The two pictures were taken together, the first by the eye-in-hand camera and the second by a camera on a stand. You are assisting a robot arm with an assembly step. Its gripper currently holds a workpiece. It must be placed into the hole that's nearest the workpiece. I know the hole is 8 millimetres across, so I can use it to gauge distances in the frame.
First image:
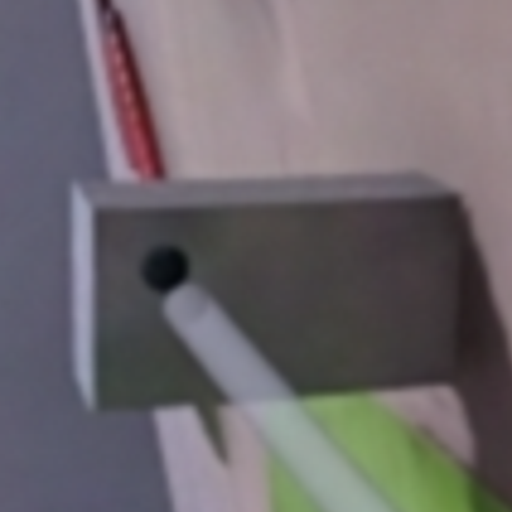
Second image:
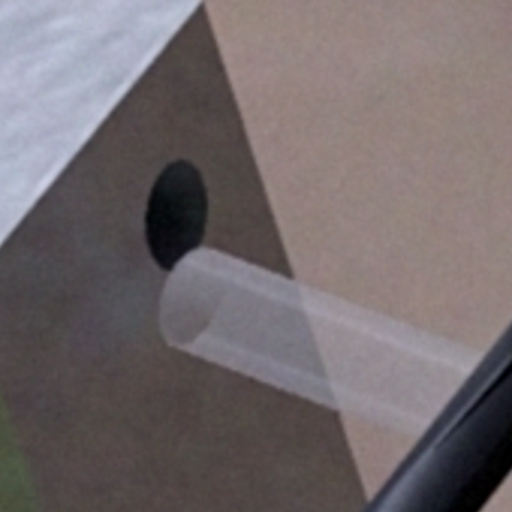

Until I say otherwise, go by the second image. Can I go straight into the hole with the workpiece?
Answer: No. Swing the workpiece's rear end 11 degrees toward the top of the picture, pivoting on its leading end. Shift the workpiece 6 mm toward the top of the picture and 2 mm further from the camera. Then slide it straight in.
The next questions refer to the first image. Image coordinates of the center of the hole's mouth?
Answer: (165, 269)
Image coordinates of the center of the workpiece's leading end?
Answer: (187, 305)
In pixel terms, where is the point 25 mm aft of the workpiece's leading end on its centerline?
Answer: (245, 376)
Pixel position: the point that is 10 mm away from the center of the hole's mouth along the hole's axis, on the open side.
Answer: (177, 285)
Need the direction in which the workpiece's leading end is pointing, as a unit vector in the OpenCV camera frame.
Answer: [-0.38, -0.19, 0.90]
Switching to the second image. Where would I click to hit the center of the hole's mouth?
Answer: (176, 215)
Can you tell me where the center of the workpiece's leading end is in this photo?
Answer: (191, 297)
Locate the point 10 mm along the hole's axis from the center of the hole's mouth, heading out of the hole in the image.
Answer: (294, 230)
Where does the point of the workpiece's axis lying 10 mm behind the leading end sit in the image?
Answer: (301, 340)
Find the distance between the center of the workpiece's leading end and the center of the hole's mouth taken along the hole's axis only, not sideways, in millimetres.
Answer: 3
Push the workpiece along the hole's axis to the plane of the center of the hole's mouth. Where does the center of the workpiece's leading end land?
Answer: (151, 292)
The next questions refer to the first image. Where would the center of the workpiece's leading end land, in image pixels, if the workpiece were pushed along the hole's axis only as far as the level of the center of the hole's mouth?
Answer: (182, 299)
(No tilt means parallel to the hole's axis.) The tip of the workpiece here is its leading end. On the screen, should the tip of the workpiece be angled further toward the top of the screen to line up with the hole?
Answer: No
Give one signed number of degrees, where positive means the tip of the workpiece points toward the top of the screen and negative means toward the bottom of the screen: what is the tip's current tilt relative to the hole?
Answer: 9
